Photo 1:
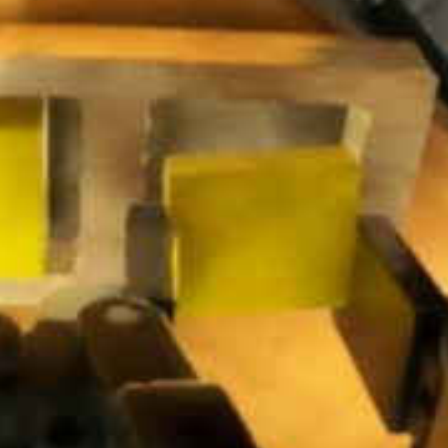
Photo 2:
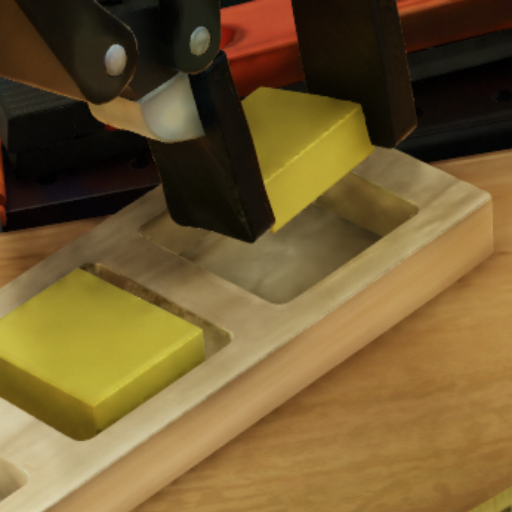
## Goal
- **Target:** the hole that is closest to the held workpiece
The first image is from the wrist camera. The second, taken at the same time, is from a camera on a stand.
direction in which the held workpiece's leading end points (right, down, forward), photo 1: [0.04, -0.34, 0.94]

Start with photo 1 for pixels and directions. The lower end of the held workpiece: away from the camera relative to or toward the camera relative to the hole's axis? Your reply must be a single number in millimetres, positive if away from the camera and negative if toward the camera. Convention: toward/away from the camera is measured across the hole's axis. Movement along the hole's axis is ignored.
-0.3
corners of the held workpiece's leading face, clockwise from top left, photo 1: [160, 155], [345, 144], [342, 280], [166, 292]
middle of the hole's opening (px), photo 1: [249, 194]

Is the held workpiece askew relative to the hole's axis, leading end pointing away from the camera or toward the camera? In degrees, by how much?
away, 11°

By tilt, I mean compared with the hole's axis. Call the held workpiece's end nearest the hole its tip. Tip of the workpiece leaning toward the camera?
No

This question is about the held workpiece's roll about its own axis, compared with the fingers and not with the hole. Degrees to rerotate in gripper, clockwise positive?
+7°

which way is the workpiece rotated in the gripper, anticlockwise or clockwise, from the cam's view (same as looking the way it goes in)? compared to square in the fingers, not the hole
anticlockwise
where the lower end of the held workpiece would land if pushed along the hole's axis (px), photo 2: [277, 221]

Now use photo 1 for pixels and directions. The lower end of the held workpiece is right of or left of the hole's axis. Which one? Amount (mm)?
left, 0.3 mm
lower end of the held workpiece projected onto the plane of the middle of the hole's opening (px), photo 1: [248, 193]
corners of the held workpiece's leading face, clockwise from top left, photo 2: [167, 216], [272, 133], [379, 149], [274, 234]
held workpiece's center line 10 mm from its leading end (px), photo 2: [261, 135]

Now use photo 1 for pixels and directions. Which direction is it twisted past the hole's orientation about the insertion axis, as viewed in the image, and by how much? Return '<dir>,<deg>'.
counterclockwise,6

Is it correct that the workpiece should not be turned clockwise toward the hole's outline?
No
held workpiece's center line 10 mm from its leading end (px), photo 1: [263, 243]
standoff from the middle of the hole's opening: 8.8 mm
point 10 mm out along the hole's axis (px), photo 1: [258, 225]
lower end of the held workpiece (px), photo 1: [255, 220]
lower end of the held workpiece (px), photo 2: [273, 182]
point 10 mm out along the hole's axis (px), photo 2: [275, 176]
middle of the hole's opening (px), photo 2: [279, 220]
